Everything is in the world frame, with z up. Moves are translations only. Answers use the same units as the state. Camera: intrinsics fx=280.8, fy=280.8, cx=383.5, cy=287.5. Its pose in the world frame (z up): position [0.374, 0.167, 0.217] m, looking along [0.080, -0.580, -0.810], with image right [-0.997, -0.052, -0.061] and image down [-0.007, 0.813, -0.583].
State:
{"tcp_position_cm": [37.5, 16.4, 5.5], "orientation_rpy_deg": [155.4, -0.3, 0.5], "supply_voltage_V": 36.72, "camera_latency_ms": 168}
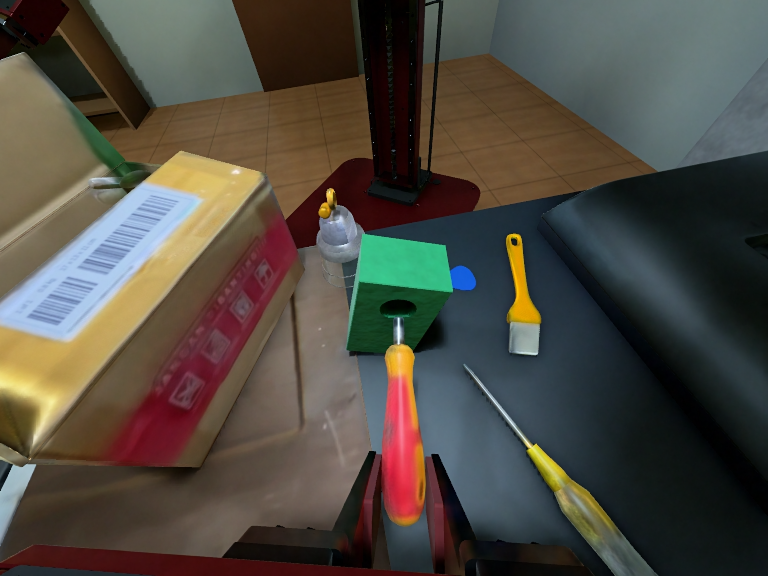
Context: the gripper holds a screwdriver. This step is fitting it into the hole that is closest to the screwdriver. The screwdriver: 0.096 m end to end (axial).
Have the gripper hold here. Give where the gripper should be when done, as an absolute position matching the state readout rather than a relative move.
[37.5, 16.4, 5.5]
